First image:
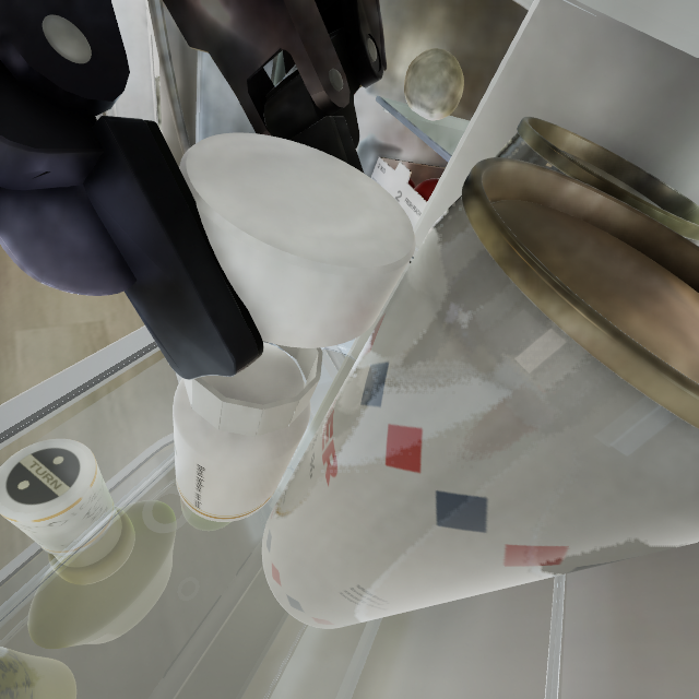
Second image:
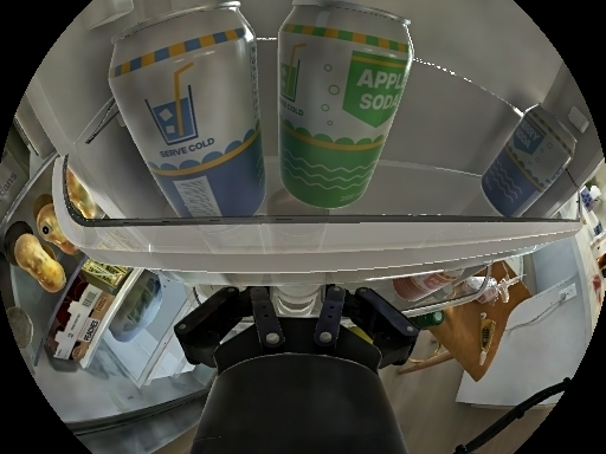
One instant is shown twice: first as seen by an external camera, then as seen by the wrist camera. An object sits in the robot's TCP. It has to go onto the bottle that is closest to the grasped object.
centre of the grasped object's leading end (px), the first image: (287, 271)
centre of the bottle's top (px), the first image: (258, 349)
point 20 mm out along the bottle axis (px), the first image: (271, 298)
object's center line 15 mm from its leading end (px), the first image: (306, 209)
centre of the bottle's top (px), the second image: (296, 291)
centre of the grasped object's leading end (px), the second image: (297, 279)
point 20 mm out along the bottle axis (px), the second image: (297, 286)
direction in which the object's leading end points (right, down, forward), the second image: [-0.04, 0.55, 0.83]
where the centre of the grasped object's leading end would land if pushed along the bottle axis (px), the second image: (296, 289)
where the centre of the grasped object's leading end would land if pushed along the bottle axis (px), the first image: (265, 355)
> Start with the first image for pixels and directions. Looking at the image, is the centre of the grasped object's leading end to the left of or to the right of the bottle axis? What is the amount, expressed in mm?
right, 2 mm
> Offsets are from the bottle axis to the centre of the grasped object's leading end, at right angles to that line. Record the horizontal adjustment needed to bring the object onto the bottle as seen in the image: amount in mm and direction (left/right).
2 mm left
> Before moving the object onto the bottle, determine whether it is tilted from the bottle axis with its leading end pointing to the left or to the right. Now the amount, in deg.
left, 1 deg
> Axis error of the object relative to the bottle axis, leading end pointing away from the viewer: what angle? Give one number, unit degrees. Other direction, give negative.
0
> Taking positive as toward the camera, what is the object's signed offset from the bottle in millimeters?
+1 mm
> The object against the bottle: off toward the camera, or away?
toward the camera
